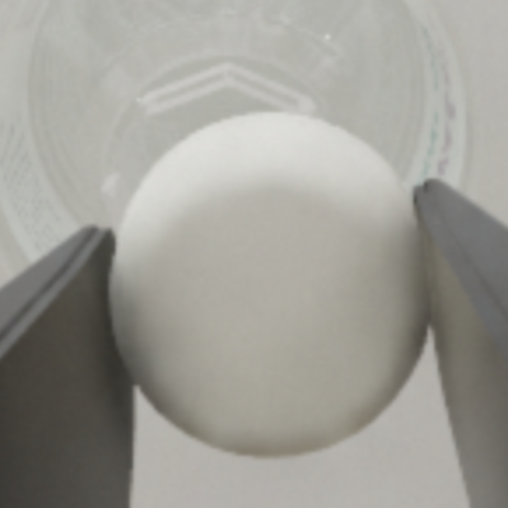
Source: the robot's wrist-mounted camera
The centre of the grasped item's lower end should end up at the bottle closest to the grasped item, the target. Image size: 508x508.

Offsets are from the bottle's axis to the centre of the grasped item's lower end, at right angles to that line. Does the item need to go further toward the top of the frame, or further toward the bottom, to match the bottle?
Further toward the top
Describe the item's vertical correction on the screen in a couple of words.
Move it up
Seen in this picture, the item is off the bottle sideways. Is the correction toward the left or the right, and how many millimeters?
Toward the left, 4.2 mm
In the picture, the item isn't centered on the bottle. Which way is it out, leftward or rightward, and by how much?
Rightward, 4.2 mm
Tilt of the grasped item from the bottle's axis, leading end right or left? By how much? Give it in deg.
right, 2 degrees
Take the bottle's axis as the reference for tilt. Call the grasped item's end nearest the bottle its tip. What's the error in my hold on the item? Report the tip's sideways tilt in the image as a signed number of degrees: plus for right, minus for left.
2°
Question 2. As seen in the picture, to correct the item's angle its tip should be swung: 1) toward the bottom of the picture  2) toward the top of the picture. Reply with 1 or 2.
1
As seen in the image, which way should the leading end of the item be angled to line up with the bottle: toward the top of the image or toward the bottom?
bottom
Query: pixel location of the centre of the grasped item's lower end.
(272, 264)
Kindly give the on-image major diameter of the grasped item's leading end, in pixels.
310 px
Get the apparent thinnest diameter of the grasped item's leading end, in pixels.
300 px
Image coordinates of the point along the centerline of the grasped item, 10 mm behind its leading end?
(270, 300)
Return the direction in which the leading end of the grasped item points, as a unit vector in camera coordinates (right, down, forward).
[0.02, -0.10, 0.99]
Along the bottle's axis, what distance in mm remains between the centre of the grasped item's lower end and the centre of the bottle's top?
Hard to tell when looking along the axis: about 0 to 7 mm. A look from the side would help.
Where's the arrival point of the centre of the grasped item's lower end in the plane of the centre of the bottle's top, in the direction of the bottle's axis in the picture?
(271, 256)
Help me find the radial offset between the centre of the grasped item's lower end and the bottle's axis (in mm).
7.3 mm
